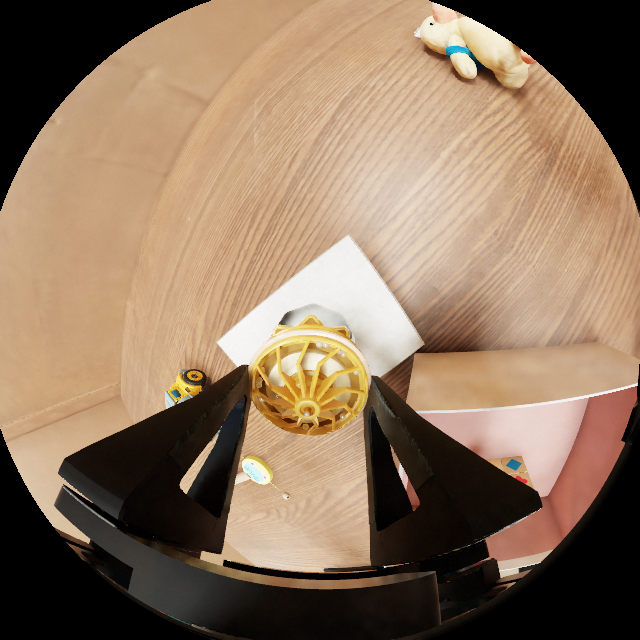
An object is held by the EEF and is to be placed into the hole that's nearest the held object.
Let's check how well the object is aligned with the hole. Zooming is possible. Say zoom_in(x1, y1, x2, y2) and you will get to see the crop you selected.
zoom_in(220, 270, 420, 470)
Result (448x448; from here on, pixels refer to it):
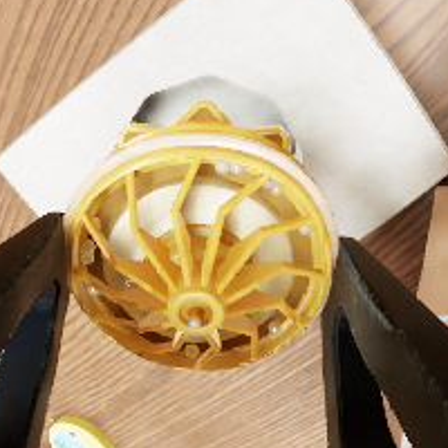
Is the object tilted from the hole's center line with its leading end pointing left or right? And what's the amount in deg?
0.3° right
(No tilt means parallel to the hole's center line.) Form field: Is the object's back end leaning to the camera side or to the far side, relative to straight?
The back end leans 3.8° to the far side.
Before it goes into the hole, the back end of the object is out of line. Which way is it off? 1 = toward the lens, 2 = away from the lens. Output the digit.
2
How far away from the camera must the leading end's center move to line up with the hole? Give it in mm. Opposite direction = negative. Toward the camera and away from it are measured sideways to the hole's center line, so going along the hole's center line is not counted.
-0.1
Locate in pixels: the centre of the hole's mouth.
(207, 169)
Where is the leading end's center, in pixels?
(202, 211)
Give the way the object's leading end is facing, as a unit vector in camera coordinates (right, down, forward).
[0.01, -0.28, 0.96]
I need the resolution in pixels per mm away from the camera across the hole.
3.5
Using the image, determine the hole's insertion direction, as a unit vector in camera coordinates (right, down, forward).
[-0.01, -0.21, 0.98]
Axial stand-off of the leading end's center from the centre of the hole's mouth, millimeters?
28.6 mm
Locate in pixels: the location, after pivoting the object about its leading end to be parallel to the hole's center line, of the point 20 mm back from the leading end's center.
(198, 254)
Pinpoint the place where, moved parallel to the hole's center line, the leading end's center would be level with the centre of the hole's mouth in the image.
(205, 170)
